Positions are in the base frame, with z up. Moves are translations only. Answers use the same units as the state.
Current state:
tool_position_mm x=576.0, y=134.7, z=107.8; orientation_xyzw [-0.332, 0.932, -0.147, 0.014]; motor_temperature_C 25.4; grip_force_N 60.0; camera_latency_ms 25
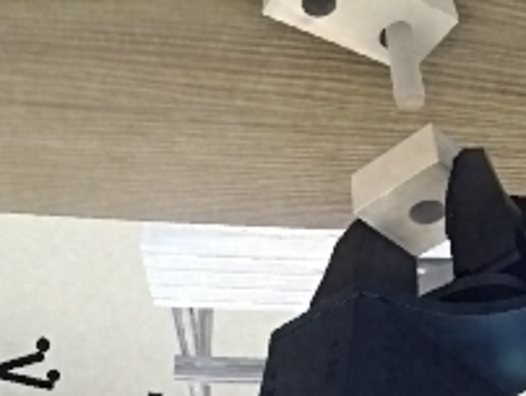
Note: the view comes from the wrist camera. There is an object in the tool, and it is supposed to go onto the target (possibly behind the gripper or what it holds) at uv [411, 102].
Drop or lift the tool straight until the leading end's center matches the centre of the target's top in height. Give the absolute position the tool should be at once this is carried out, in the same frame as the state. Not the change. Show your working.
Now at x=576.0, y=134.7, z=107.8
Move by x=0.0, y=0.0, z=-20.5
x: 576.0 + 0.0 = 576.0
y: 134.7 + 0.0 = 134.7
z: 107.8 - 20.5 = 87.3
Answer: x=576.0, y=134.7, z=87.3

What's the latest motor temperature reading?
25.4 C

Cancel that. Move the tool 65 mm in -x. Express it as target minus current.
x=-65.0, y=0.0, z=0.0
